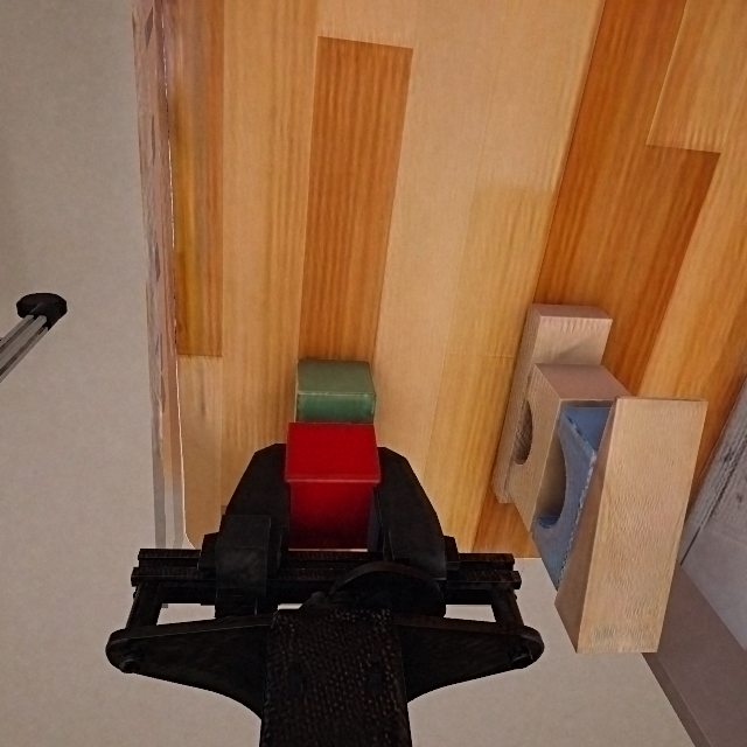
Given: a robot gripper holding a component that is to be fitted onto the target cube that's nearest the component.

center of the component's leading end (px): (329, 456)
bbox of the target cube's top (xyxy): [293, 391, 377, 462]
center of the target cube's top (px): (334, 428)
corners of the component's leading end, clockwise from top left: (288, 419), (373, 421), (366, 491), (286, 490)
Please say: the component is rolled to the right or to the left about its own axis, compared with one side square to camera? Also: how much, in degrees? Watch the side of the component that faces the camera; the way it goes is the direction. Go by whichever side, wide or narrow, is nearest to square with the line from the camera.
right, 4°
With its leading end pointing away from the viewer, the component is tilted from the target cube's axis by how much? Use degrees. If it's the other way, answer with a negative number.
-3
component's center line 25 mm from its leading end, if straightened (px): (332, 503)
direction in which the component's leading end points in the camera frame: [-0.08, -0.51, 0.86]
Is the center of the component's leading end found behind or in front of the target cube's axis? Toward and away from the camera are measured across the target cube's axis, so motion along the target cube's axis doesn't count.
in front
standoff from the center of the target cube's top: 2.20 cm
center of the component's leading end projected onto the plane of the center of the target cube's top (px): (326, 423)
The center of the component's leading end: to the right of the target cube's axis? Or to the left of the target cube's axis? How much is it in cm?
left, 0.28 cm
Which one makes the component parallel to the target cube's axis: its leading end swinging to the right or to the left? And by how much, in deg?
left, 2°
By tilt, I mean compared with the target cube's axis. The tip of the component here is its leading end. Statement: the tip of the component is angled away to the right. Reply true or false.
true
